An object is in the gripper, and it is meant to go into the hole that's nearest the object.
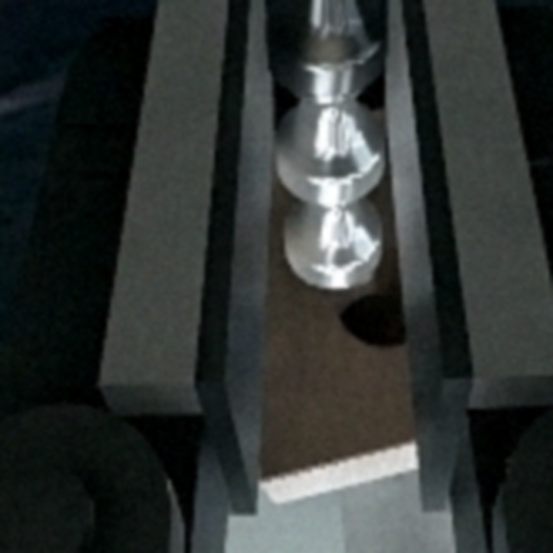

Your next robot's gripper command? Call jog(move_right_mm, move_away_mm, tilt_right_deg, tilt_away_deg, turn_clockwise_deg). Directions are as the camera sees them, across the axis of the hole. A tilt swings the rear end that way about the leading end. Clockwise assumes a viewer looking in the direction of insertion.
jog(6.6, 0.7, 2, -14, 0)
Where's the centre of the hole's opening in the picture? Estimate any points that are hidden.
(383, 295)
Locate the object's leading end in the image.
(333, 247)
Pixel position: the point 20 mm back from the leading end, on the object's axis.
(329, 139)
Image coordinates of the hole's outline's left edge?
(333, 291)
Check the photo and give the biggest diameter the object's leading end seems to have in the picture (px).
96
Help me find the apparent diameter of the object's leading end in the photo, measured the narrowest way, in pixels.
82
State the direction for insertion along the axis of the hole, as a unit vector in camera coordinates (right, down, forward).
[0.01, 0.47, 0.88]
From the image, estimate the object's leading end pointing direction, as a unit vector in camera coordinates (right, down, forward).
[0.03, 0.67, 0.75]
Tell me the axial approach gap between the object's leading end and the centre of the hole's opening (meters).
0.021
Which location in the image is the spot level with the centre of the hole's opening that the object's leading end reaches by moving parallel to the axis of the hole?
(334, 297)
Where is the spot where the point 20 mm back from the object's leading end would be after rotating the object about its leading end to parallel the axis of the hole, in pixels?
(332, 183)
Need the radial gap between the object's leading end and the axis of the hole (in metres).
0.007
